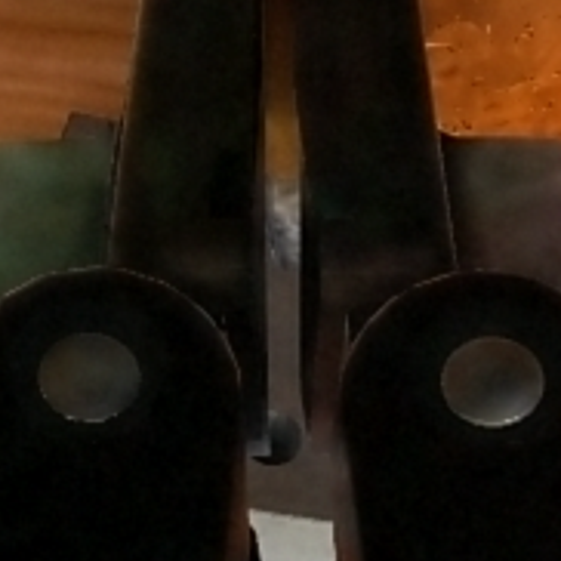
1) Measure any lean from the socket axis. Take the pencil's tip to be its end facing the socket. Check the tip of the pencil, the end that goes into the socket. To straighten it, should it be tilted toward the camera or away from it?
Away from it
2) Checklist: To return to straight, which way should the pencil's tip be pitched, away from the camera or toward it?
The tip should be pitched 9° away from the camera.
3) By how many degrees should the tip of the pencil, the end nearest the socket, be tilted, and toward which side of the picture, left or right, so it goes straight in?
5° to the left
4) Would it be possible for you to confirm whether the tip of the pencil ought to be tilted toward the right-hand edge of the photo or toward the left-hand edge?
It ought to be tilted toward the left-hand edge.
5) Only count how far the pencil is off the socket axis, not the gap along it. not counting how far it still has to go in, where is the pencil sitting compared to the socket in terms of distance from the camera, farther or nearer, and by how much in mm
farther, 3.5 mm
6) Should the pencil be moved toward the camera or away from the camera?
toward the camera
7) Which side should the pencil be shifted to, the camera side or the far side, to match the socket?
The camera side, 3.5 mm.
